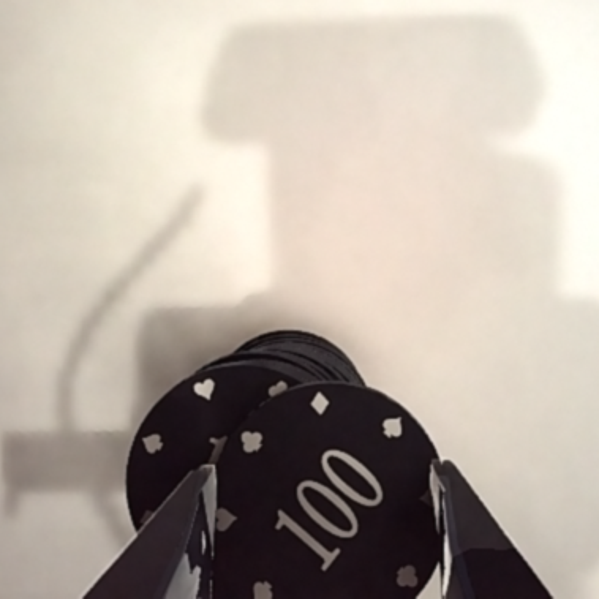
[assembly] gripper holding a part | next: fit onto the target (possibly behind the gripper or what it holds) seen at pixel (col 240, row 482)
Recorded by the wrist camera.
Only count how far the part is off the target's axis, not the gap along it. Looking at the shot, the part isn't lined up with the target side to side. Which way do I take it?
Left
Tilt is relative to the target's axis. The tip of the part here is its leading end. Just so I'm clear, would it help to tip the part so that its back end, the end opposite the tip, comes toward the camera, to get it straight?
No
